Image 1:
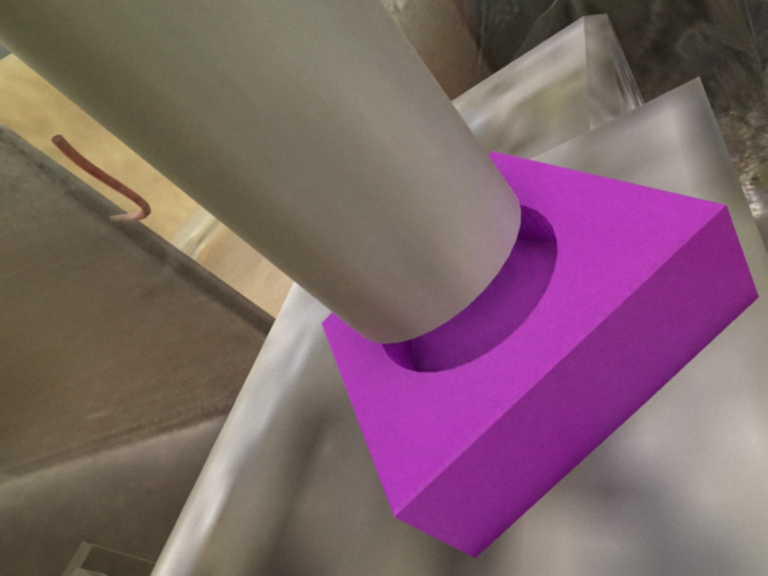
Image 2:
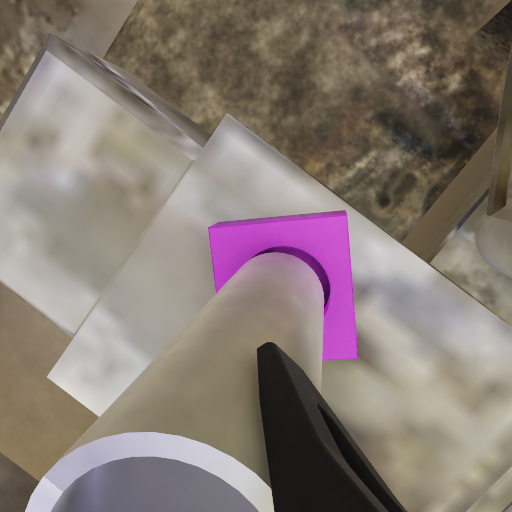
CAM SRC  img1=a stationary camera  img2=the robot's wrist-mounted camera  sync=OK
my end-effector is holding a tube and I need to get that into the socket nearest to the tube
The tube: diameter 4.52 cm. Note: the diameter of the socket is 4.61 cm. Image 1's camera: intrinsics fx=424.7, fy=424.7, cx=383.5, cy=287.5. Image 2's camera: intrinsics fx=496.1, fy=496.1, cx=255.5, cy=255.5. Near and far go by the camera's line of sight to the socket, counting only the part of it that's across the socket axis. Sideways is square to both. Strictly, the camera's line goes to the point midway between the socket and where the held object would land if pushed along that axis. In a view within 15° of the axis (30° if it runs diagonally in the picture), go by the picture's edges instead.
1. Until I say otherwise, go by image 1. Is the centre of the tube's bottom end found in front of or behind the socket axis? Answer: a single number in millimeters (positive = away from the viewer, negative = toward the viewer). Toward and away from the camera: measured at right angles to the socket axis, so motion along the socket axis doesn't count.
+2.7

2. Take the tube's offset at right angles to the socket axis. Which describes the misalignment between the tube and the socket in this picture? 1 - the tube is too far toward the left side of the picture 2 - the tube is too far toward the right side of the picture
1

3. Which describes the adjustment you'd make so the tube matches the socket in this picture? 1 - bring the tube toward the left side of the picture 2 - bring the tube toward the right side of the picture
2

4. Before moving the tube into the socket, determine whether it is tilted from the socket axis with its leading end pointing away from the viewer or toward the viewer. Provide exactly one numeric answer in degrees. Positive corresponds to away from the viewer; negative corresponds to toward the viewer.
0
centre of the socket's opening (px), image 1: [456, 281]
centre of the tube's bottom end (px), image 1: [426, 256]
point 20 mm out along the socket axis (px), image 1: [402, 223]
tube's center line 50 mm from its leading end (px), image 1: [247, 65]
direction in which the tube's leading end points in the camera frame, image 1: [0.64, 0.59, 0.49]
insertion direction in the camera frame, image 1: [0.64, 0.58, 0.50]
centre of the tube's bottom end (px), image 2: [276, 299]
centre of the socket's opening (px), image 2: [283, 292]
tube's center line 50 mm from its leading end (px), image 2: [262, 332]
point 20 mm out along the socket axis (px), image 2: [279, 303]
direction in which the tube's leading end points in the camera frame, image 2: [0.14, -0.16, 0.98]
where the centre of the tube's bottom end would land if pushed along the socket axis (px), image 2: [277, 294]
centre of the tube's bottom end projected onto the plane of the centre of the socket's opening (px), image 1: [448, 279]

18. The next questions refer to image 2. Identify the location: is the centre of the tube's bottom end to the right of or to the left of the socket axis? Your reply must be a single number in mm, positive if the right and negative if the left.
-2.7
